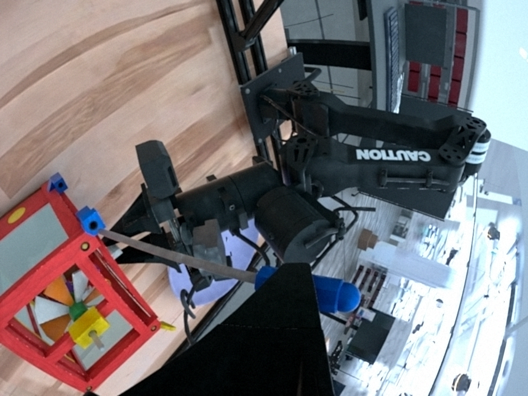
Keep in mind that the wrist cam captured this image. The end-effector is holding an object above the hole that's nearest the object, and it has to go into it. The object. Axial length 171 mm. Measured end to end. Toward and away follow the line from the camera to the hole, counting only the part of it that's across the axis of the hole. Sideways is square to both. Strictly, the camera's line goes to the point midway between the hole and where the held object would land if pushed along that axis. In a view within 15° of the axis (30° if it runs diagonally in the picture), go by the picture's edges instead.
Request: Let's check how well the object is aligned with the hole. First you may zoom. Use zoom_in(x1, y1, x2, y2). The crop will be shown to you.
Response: zoom_in(40, 180, 140, 280)
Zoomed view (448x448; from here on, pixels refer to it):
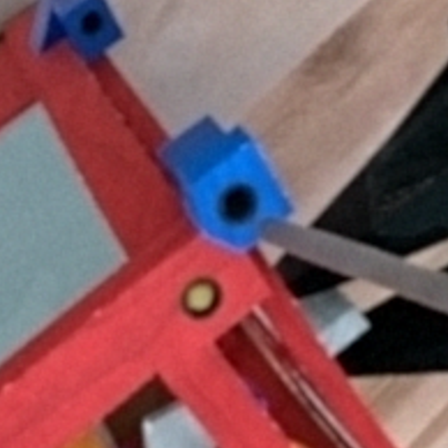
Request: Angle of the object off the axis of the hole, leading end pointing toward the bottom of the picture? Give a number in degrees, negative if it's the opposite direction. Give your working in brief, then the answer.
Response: Leading end at (261, 225)
30 mm back along its center line: (353, 260)
If it were straight, that would be at (336, 308)
The difference has a component of 45.2 px toward the top of the picture
At about 6.83 px/mm, that's 45.2 / 6.83 = 6.6 mm
Its back end leans asin(6.6 / 30) = 13° that way, so its leading end points toward the bottom of the picture
=> +13
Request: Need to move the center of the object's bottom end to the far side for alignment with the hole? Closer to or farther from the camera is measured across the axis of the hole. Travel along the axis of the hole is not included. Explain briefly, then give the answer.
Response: Leading end at (261, 225), hole at (237, 204)
Gap along the axis ≈ 4.8 mm
Pushed straight in, it lands at (251, 214)
Its miss has a component of 16.0 px to the far side
Scale that way ≈ 5.26 px/mm
Offset = 16.0 / 5.26 = 3.0 mm
=> No
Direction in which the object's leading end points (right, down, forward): [-0.88, -0.07, 0.47]
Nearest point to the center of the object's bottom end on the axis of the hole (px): (247, 216)
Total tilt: 14°
